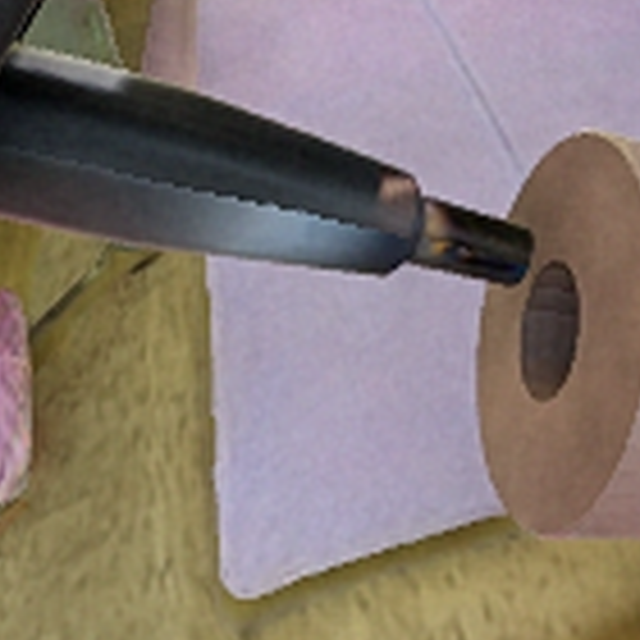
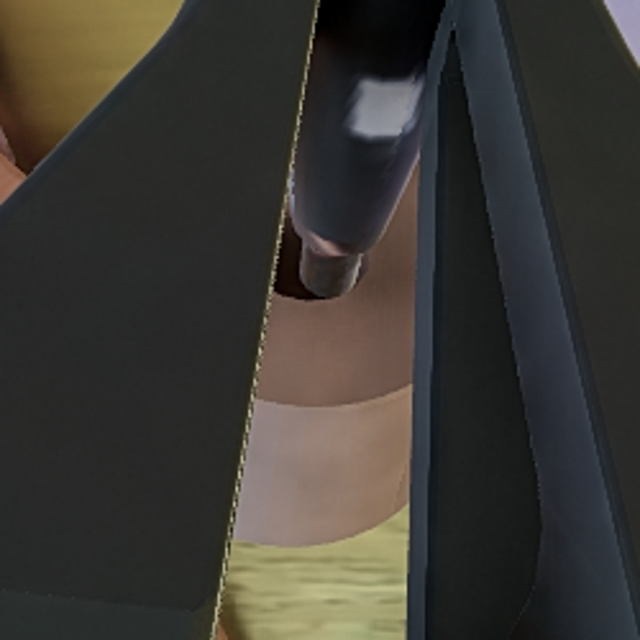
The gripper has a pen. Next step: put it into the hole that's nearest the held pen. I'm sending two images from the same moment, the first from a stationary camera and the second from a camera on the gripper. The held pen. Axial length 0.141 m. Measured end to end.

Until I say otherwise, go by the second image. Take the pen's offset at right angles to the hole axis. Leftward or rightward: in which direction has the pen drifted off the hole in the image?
Rightward
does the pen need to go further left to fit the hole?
yes
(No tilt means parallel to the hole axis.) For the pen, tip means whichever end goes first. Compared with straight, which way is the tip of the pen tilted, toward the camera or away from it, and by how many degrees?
Away from the camera, 8°
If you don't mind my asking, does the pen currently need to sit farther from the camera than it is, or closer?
farther
